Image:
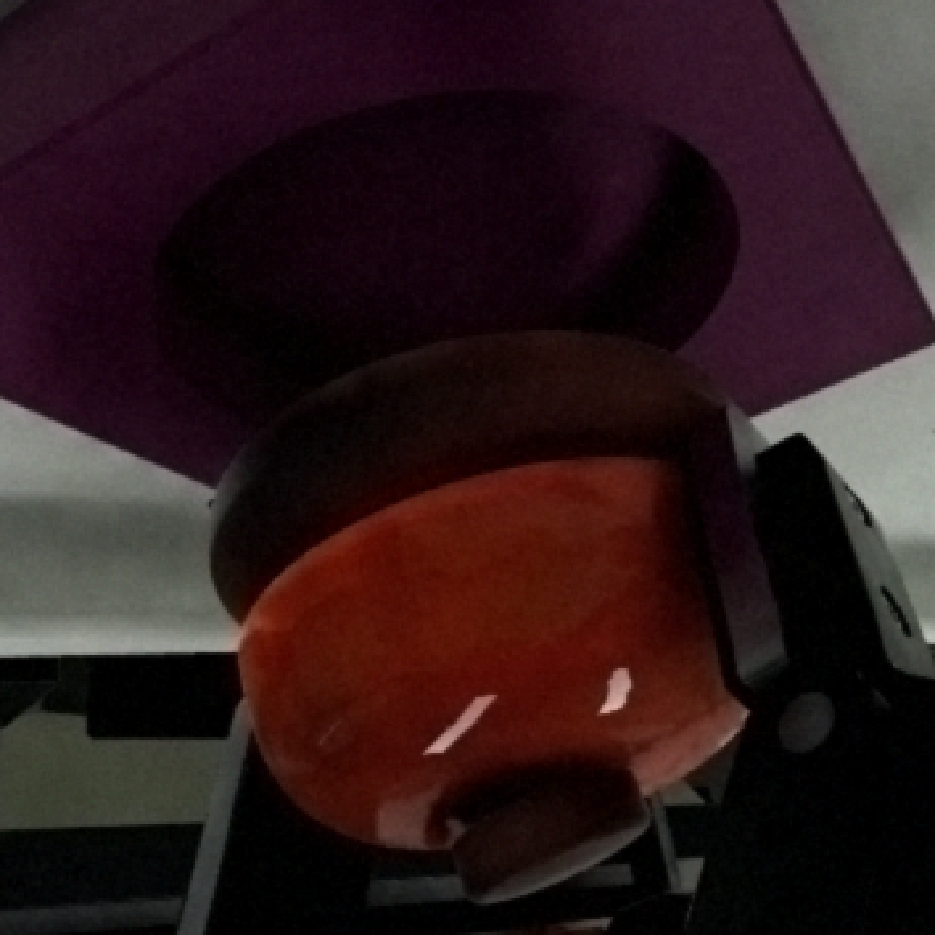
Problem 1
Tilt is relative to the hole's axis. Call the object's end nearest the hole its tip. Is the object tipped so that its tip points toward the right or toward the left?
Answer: Its tip points toward the left.
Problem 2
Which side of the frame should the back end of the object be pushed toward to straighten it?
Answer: Left
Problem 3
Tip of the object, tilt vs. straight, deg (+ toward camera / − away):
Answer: -7°
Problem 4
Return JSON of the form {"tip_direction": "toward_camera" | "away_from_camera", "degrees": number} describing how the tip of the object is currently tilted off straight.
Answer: {"tip_direction": "away_from_camera", "degrees": 7}
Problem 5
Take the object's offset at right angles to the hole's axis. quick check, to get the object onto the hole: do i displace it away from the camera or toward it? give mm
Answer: toward the camera, 20.4 mm
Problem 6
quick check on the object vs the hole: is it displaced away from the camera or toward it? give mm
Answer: away from the camera, 20.4 mm
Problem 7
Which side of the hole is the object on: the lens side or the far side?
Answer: the far side
